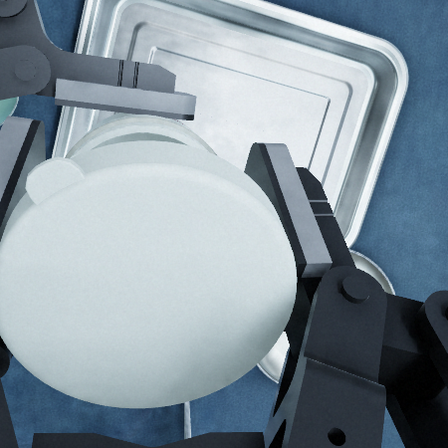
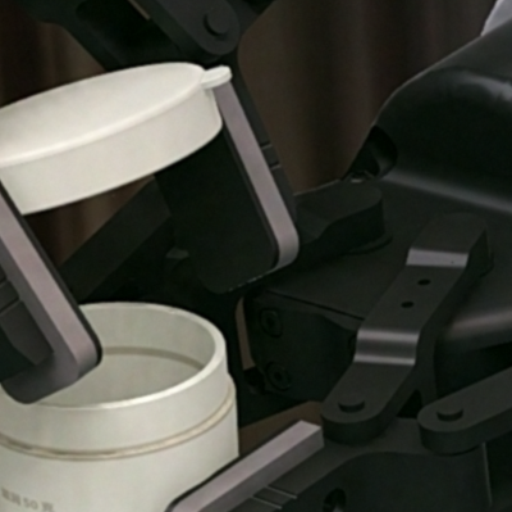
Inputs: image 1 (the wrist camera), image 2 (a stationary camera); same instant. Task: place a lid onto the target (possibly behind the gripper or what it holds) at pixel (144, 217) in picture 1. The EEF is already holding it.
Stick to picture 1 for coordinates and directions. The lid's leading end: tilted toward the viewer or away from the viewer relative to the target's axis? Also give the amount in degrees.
toward, 16°
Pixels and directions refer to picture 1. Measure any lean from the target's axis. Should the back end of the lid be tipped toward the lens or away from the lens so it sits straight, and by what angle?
Toward the lens, 16°
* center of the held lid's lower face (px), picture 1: [148, 269]
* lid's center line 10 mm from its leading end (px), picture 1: [149, 303]
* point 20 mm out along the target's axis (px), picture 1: [145, 241]
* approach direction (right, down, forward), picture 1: [-0.16, -0.25, 0.95]
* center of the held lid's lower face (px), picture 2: [79, 168]
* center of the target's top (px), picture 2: [100, 352]
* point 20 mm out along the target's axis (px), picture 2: [90, 251]
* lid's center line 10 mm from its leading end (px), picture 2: [62, 115]
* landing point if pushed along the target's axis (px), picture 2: [97, 352]
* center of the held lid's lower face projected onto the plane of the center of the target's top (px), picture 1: [145, 219]
